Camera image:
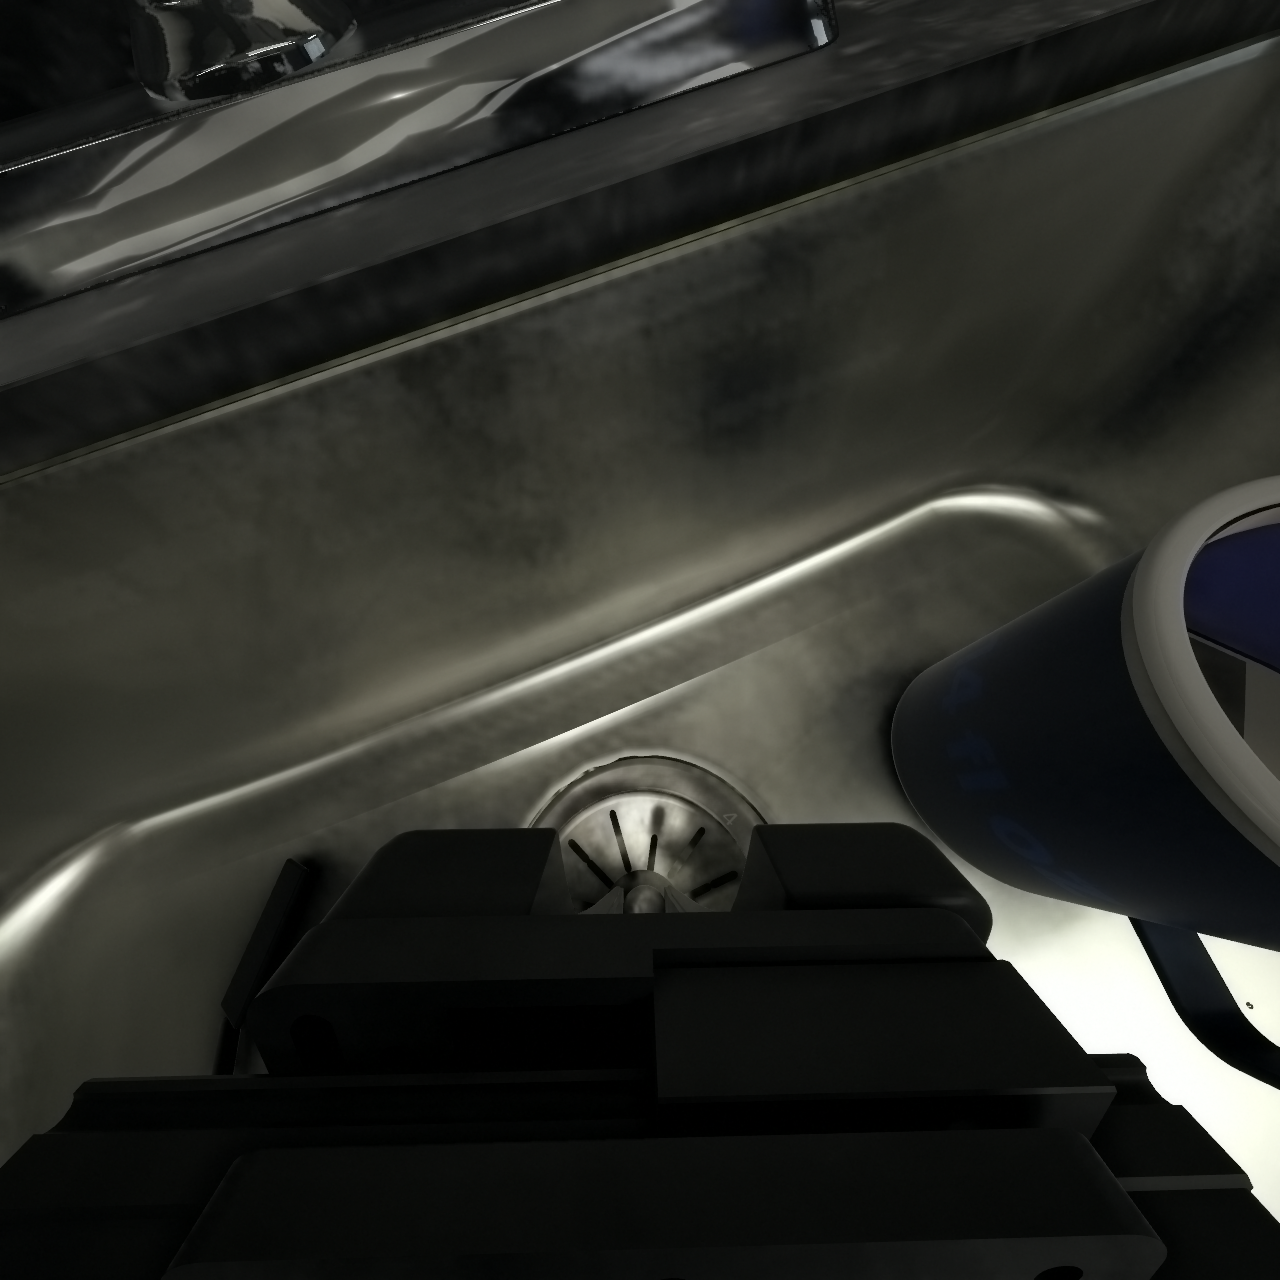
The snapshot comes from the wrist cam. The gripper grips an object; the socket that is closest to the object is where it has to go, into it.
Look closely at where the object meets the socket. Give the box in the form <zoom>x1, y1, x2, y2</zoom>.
<zoom>290, 510, 1060, 1280</zoom>
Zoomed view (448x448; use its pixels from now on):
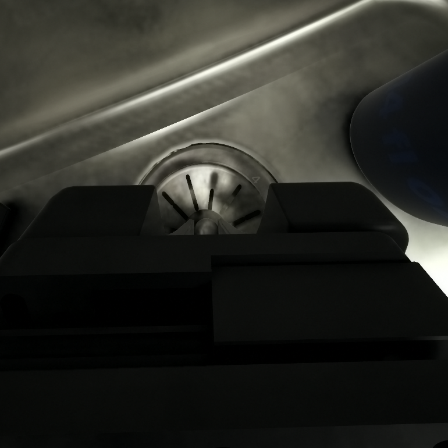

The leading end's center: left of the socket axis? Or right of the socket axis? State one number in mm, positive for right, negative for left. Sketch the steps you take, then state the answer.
Leading end at (205, 236), socket at (206, 234)
Gap along the axis ≈ 6.0 mm
Pushed straight in, it lands at (206, 234)
Its miss has a component of 0.8 px left
Scale that way ≈ 1.51 px/mm
Offset = 0.8 / 1.51 = 0.5 mm
Answer: -0.5

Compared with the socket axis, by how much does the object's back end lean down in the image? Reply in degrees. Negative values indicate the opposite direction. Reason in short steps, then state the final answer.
Leading end at (205, 236)
10 mm back along its center line: (205, 235)
If it were straight, that would be at (203, 240)
The difference has a component of 4.6 px up in the image
At about 2.01 px/mm, that's 4.6 / 2.01 = 2.3 mm
Its back end leans asin(2.3 / 10) = 13° that way, so its leading end points down in the image
Answer: -13

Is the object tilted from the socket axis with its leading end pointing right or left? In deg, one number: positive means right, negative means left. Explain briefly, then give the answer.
Leading end at (205, 236)
10 mm back along its center line: (205, 235)
If it were straight, that would be at (203, 240)
The difference has a component of 2.4 px right
At about 1.66 px/mm, that's 2.4 / 1.66 = 1.4 mm
Its back end leans asin(1.4 / 10) = 8° that way, so its leading end points left
Answer: -8
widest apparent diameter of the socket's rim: 225 px
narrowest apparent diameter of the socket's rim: 184 px
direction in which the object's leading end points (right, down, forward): [-0.03, 0.61, 0.79]
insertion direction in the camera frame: [0.12, 0.41, 0.90]
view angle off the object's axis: 3°
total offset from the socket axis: 0.6 mm
